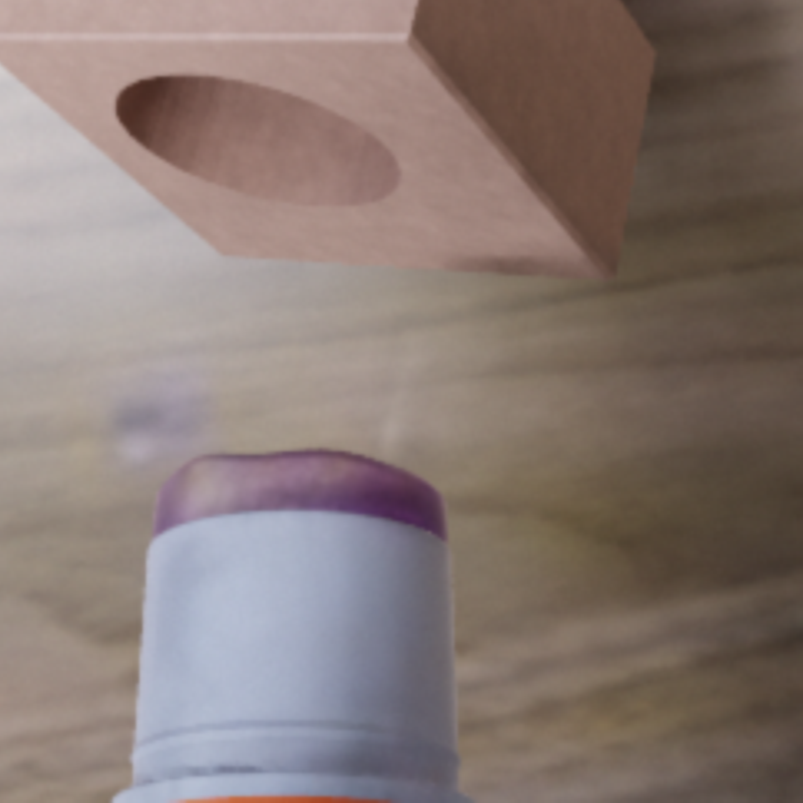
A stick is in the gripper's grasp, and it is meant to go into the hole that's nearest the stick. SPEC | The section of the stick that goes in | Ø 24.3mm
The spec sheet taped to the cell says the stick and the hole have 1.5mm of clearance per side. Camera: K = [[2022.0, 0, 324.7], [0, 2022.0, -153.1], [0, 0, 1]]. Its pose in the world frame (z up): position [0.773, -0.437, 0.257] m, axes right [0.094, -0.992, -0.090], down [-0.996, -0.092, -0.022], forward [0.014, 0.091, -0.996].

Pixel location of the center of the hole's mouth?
(256, 144)

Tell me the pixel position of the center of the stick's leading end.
(299, 482)

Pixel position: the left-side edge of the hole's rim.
(114, 105)

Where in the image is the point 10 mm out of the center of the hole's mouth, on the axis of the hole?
(228, 244)

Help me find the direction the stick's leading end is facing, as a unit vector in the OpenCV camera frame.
[0.01, -0.82, 0.57]

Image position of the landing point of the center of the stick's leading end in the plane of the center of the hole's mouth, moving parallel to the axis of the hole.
(384, 140)

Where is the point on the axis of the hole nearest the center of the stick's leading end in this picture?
(164, 470)

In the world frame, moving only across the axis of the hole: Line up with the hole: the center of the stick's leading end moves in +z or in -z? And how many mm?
-z, 7.1 mm

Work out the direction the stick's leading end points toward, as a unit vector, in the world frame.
[0.83, 0.12, -0.55]

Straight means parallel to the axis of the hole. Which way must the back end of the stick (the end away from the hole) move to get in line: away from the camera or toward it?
Away from the camera

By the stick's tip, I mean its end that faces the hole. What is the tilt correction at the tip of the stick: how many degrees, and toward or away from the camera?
5° toward the camera

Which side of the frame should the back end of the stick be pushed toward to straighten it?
Left

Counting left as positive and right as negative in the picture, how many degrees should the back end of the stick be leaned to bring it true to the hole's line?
13°

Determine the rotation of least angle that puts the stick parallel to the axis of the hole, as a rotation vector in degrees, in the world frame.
[-7, -3, -11]

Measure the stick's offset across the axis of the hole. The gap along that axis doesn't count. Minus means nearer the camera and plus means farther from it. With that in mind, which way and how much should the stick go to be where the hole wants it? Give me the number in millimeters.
+9.0 mm
